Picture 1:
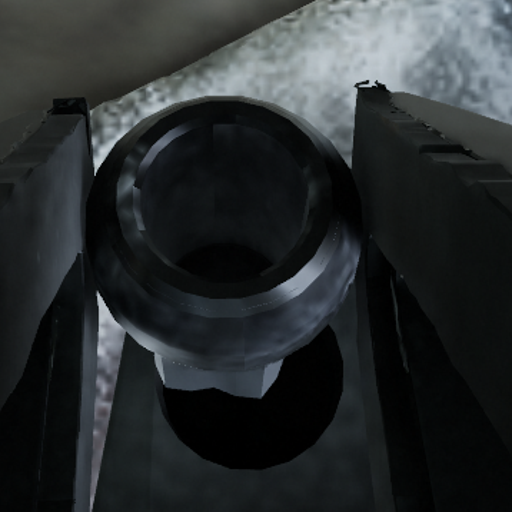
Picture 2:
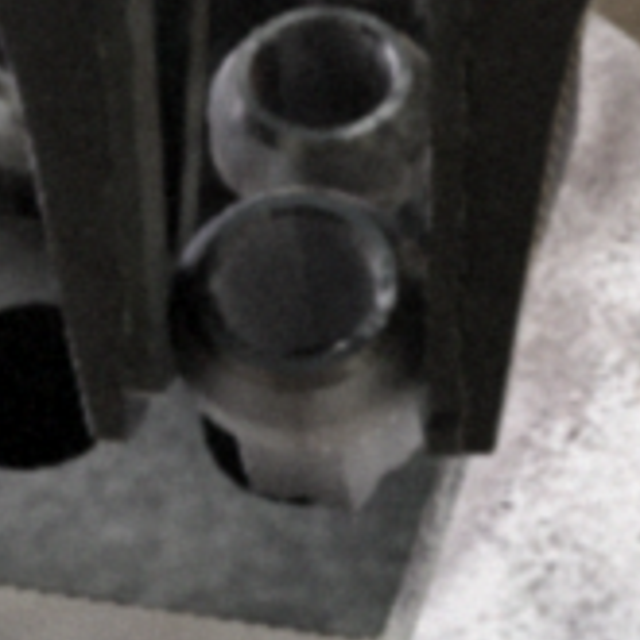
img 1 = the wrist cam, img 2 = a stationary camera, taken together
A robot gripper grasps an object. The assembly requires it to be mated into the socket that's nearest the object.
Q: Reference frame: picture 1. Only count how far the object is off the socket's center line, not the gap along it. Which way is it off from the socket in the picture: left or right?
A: Left

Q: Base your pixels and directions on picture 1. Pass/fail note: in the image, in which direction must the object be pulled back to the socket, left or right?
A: Right

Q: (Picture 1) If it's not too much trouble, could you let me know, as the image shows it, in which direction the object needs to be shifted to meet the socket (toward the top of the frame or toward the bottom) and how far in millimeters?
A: Toward the bottom of the frame, 5 mm

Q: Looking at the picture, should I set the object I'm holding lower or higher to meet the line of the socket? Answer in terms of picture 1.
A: lower

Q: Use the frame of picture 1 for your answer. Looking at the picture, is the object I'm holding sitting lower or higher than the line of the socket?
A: higher

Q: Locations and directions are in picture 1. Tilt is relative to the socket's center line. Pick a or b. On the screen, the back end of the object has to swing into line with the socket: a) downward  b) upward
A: a

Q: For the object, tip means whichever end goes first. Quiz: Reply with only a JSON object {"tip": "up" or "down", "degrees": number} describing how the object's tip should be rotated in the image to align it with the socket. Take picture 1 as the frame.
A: {"tip": "up", "degrees": 10}
